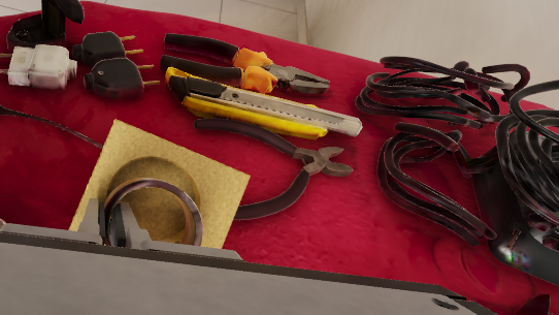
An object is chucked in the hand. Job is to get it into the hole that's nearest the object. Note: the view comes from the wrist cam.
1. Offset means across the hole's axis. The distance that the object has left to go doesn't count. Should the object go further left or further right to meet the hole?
right

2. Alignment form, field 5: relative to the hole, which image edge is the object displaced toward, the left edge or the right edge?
Left edge

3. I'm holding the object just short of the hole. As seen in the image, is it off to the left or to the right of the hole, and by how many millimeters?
To the left, 3.5 mm

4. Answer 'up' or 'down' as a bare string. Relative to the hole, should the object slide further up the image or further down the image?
up

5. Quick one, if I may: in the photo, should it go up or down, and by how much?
Up, 9.2 mm
